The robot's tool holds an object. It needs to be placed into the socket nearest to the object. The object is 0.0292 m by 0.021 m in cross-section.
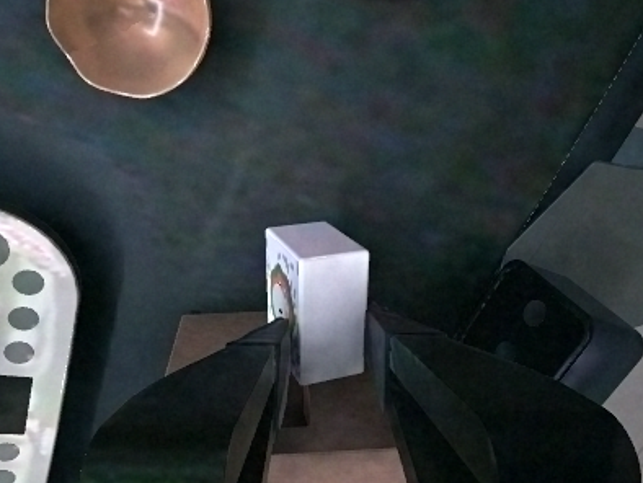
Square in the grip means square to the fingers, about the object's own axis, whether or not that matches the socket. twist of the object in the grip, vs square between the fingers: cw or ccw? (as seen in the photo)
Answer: ccw
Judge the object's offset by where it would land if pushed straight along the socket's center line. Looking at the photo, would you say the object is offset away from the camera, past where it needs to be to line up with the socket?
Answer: Yes
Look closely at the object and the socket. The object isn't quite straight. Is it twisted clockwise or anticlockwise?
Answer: anticlockwise
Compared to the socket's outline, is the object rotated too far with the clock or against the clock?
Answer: against
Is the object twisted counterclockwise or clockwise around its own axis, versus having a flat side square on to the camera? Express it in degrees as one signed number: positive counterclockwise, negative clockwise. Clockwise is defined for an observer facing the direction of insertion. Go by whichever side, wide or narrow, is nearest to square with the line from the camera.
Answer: 22
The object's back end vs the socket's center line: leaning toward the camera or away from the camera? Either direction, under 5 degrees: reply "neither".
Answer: neither
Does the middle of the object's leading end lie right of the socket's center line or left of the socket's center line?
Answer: right
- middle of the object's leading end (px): (313, 354)
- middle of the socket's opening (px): (273, 394)
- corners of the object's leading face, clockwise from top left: (267, 338), (324, 327), (365, 373), (300, 388)
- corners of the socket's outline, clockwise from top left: (239, 366), (305, 363), (313, 426), (234, 430)
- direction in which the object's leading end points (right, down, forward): [0.00, 0.93, 0.37]
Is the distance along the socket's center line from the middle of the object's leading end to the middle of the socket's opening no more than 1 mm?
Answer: no
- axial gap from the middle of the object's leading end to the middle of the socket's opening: 1.21 cm
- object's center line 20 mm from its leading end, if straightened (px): (313, 295)
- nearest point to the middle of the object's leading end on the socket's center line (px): (271, 360)
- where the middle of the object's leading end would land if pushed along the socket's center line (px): (313, 388)
